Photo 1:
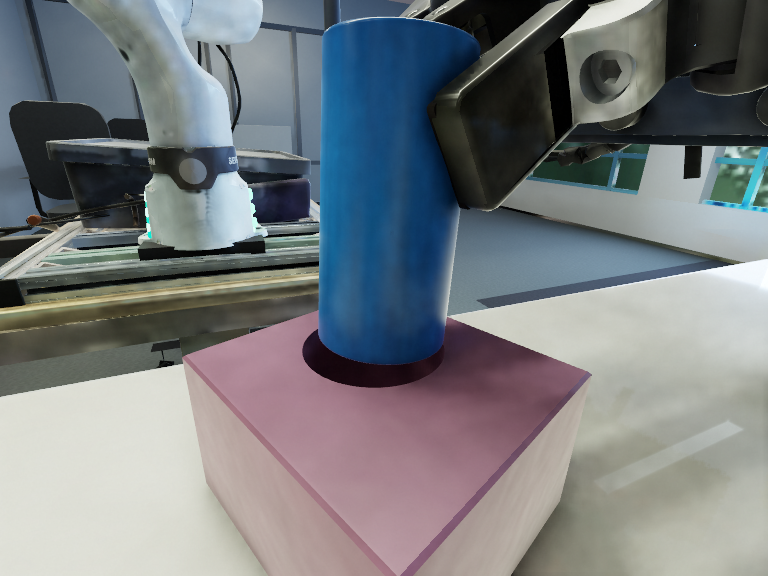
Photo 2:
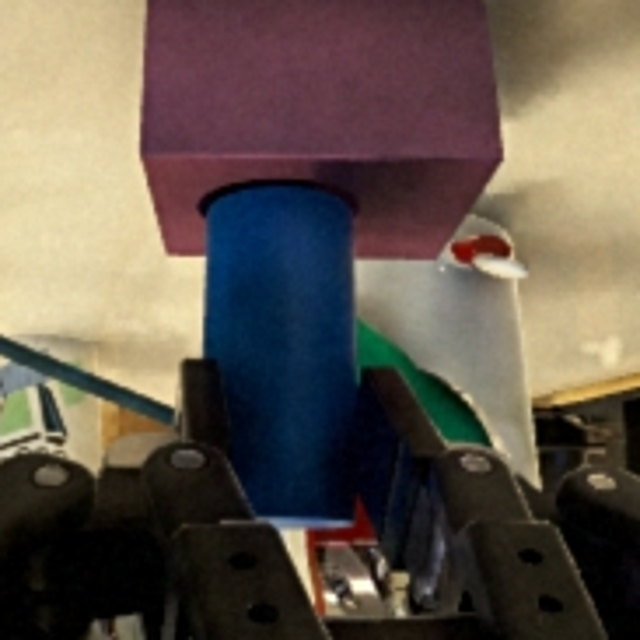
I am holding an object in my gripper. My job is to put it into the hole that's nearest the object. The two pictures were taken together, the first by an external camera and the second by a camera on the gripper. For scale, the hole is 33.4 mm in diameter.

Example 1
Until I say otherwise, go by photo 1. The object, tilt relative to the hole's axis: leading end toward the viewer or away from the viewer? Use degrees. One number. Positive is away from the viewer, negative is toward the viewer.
-3
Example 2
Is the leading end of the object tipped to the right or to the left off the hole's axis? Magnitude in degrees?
Left, 3°
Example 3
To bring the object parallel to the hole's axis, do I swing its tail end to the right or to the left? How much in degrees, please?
Left, 3°
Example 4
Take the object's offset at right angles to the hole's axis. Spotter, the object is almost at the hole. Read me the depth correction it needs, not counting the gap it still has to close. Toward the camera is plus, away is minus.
+1.4 mm
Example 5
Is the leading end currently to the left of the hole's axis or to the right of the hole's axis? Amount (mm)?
Right, 1.7 mm
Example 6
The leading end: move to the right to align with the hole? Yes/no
No
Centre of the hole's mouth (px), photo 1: x=373, y=345
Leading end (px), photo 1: x=381, y=334
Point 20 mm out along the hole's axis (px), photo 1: x=374, y=265
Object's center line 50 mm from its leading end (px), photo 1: x=396, y=105
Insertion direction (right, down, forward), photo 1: [-0.02, 0.93, 0.36]
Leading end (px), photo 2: x=279, y=215
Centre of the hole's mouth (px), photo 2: x=278, y=209
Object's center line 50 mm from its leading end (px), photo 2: x=277, y=466
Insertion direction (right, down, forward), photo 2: [0.05, -0.96, 0.26]
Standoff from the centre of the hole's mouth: 2.1 mm
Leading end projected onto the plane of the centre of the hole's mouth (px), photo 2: x=279, y=205
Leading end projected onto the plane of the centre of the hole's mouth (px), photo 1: x=380, y=342
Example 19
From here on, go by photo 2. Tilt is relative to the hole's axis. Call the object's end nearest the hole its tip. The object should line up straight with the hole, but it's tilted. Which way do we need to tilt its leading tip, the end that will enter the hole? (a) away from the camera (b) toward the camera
b
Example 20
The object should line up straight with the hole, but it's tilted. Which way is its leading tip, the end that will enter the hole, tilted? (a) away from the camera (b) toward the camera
a
